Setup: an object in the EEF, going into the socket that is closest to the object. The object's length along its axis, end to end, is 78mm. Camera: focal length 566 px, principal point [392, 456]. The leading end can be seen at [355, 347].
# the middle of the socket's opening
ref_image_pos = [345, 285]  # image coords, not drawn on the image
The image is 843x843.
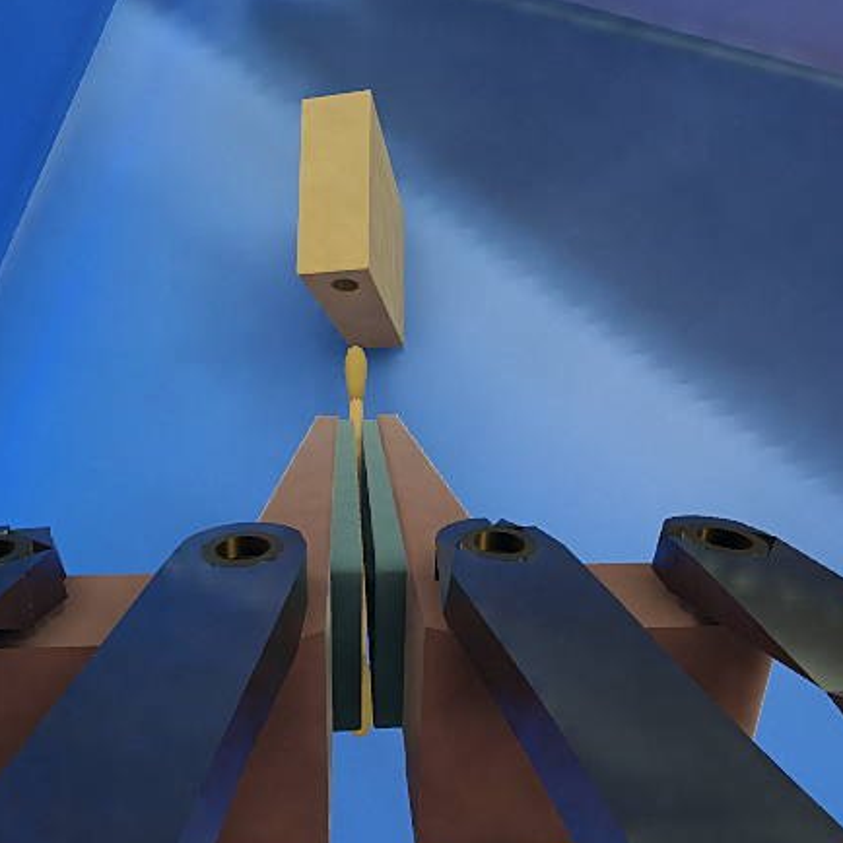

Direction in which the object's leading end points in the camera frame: [-0.03, -0.94, 0.35]
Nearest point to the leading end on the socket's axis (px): [344, 340]
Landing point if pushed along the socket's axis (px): [356, 293]
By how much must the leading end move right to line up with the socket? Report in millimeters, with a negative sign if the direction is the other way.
-2.5
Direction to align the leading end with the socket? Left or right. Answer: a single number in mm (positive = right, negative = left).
-2.5
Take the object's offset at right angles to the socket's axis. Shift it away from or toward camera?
Toward
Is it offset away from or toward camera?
Away
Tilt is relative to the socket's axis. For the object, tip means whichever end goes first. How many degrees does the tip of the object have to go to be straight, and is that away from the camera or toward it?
11.2°, toward the camera
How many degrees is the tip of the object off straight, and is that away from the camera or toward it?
11.2°, away from the camera
